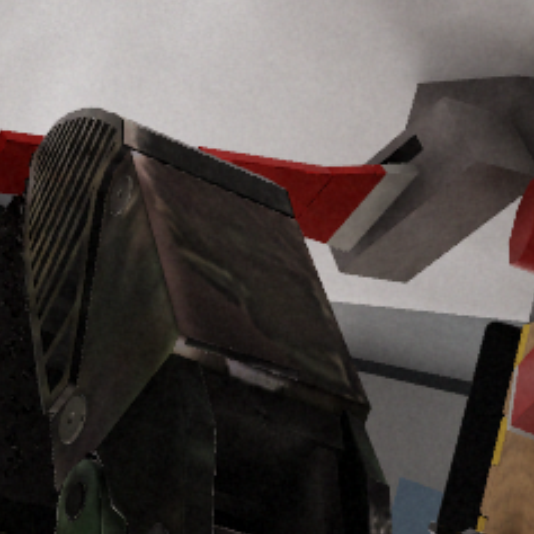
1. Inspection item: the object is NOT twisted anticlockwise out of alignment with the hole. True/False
False

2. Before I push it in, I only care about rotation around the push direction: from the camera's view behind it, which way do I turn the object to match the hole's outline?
Clockwise

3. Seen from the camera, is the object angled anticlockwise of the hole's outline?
Yes

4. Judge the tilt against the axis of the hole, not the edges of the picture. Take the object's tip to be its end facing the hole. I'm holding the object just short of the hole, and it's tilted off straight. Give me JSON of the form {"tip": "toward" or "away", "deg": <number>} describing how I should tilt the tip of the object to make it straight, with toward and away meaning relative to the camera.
{"tip": "toward", "deg": 7.7}

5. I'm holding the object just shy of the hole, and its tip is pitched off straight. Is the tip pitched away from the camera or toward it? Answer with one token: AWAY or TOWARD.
AWAY

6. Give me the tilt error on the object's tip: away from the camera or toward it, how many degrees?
Away from the camera, 7.7°

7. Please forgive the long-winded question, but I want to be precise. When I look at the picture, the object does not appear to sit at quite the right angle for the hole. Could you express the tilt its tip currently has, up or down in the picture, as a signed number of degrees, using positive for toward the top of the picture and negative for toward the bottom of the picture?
+2.6°

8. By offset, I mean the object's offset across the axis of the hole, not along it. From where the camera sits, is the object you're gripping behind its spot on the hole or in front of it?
In front

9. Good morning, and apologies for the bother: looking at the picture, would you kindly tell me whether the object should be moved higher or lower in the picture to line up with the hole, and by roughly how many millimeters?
Higher, by 7.3 mm

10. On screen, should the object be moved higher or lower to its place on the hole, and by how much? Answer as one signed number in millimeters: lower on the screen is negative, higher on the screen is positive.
+7.3 mm
